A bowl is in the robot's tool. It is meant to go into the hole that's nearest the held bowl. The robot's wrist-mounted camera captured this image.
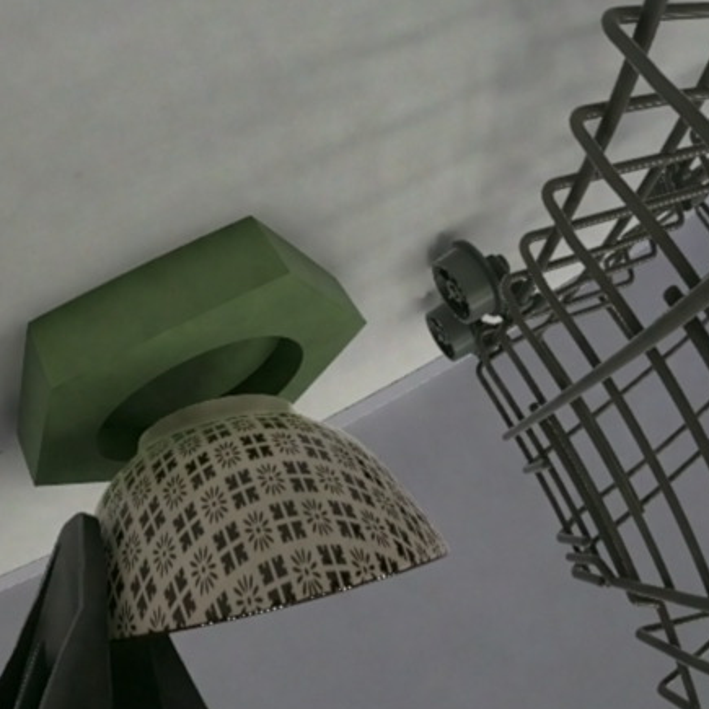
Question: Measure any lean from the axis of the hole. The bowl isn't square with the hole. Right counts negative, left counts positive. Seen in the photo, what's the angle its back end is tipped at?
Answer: 12°

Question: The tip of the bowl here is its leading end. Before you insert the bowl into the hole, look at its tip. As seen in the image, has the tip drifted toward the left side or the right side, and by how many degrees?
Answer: The right side, 12 degrees

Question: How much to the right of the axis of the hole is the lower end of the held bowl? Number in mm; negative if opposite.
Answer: 0.7

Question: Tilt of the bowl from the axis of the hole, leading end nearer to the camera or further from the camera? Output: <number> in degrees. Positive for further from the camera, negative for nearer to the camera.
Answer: 3

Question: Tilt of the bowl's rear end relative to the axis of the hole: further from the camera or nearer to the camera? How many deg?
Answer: nearer, 3°
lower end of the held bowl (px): [217, 429]
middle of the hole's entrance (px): [203, 406]
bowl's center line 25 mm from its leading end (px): [234, 500]
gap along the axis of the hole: 9.6 mm
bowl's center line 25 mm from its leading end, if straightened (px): [250, 495]
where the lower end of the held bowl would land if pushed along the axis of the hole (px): [204, 405]
